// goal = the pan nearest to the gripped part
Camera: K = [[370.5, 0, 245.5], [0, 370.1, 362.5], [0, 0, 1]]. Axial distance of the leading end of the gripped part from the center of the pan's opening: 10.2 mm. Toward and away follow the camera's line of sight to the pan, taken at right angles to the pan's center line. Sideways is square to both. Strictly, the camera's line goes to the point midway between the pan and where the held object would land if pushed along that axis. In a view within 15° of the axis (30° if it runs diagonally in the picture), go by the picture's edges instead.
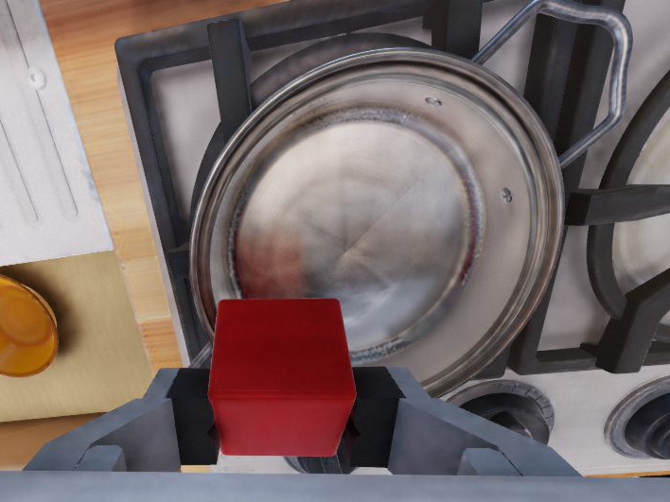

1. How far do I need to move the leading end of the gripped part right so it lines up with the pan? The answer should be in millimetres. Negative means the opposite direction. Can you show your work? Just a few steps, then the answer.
Leading end at (277, 336), pan at (365, 275)
Gap along the axis ≈ 10.2 mm
Pushed straight in, it lands at (276, 322)
Its miss has a component of 99.8 px left
Scale that way ≈ 3.58 px/mm
Offset = 99.8 / 3.58 = 27.9 mm
Final answer: 27.9

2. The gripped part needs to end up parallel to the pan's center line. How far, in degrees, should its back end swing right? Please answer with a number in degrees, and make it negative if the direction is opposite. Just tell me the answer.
8

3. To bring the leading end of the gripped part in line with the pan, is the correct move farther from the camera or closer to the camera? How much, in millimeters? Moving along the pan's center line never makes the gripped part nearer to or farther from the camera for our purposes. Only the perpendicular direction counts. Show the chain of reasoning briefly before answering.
Leading end at (277, 336), pan at (365, 275)
Gap along the axis ≈ 10.2 mm
Pushed straight in, it lands at (276, 322)
Its miss has a component of 11.4 px farther from the camera
Scale that way ≈ 3.28 px/mm
Offset = 11.4 / 3.28 = 3.5 mm
Final answer: closer, 3.5 mm

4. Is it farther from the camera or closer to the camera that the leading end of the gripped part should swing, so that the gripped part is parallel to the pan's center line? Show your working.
Leading end at (277, 336)
20 mm back along its center line: (278, 398)
If it were straight, that would be at (278, 372)
The difference has a component of 28.4 px farther from the camera
At about 3.72 px/mm, that's 28.4 / 3.72 = 7.6 mm
Its back end leans asin(7.6 / 20) = 22° that way, so its leading end points closer to the camera
Final answer: farther

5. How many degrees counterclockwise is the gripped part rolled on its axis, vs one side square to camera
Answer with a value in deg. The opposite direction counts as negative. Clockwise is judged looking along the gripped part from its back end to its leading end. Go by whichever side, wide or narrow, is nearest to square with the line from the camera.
-2
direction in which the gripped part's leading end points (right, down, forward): [0.03, -0.79, 0.61]
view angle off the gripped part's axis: 48 deg
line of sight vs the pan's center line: 20 deg
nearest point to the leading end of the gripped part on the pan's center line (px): (374, 286)
